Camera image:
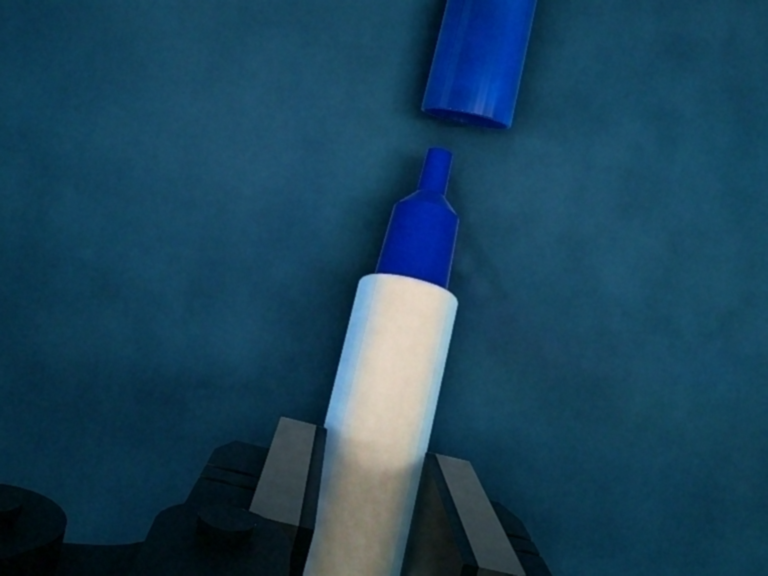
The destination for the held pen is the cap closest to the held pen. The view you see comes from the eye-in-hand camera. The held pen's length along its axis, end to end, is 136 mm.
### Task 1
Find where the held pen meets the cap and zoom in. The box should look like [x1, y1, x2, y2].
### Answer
[280, 30, 620, 370]
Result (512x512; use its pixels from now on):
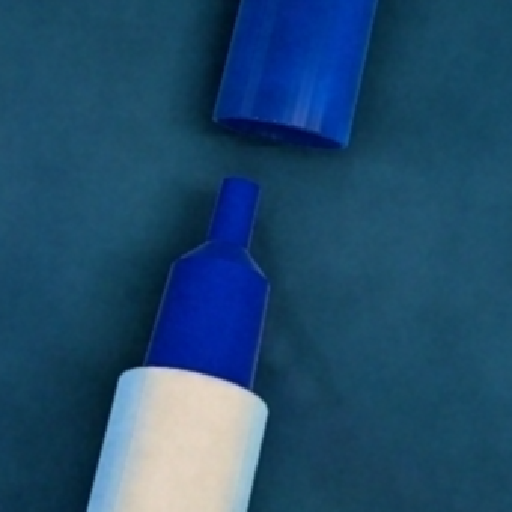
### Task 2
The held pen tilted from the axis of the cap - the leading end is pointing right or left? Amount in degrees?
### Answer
0°
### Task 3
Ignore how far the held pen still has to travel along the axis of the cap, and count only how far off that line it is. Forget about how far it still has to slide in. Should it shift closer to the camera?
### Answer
No
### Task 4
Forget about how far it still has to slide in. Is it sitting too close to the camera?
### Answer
Yes
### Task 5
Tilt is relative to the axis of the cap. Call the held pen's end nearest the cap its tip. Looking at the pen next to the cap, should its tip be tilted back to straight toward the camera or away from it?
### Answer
Its tip should be tilted back toward the camera.
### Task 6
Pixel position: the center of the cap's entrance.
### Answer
(279, 133)
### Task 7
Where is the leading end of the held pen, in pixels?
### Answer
(240, 186)
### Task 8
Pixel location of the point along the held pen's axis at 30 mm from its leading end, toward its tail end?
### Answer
(176, 469)
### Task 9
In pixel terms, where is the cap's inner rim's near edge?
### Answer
(281, 125)
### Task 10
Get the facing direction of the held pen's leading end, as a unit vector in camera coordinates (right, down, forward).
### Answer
[0.22, -0.95, 0.24]
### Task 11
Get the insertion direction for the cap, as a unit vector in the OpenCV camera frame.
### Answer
[0.21, -0.97, -0.10]
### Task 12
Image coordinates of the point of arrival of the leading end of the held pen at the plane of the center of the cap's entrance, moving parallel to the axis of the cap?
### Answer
(254, 124)
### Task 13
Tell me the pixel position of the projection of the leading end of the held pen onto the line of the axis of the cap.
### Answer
(265, 193)
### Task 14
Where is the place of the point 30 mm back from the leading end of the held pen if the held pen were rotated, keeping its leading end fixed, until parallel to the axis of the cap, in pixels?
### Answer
(177, 470)
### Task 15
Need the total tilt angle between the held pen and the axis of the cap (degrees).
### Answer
20°
